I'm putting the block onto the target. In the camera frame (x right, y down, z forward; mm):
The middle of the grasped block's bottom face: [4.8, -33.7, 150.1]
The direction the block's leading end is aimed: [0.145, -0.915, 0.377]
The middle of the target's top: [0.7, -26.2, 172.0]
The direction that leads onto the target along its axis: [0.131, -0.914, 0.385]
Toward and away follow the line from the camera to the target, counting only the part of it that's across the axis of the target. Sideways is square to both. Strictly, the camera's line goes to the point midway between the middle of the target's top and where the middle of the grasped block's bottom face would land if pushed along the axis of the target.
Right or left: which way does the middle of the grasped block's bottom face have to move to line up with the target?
left
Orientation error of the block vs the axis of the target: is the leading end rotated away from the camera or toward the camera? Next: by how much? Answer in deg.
0°
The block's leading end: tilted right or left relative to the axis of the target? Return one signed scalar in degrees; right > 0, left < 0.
+1
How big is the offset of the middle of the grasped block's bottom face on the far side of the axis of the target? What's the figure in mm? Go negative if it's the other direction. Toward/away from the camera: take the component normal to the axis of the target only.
-23.3
